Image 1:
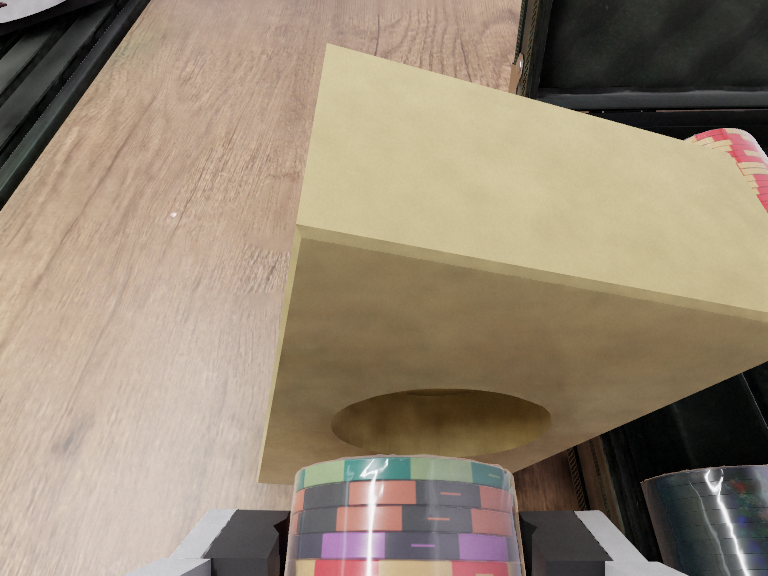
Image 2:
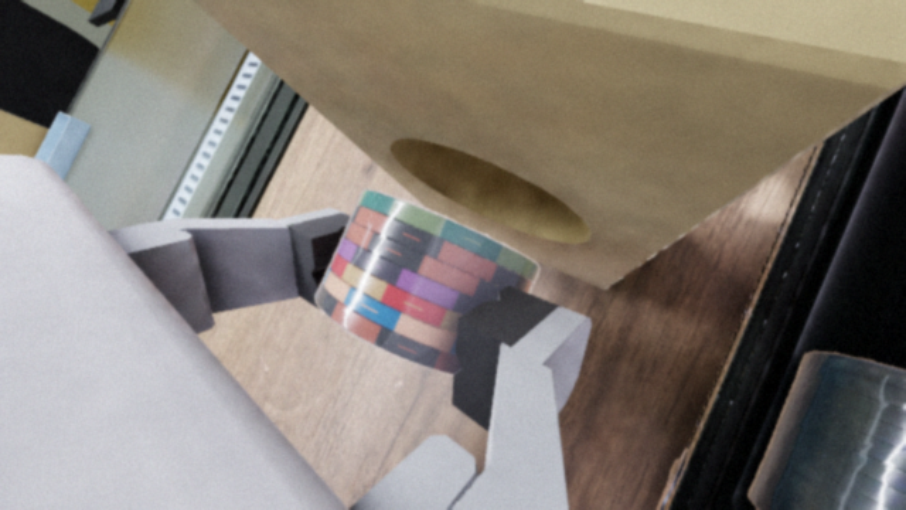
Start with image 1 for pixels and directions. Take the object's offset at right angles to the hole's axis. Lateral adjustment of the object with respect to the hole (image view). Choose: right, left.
Right
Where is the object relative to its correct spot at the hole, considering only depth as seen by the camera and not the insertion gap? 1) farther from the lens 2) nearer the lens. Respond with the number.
1
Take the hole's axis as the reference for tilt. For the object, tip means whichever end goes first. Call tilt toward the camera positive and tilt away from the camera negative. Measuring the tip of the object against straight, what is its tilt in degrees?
+2°
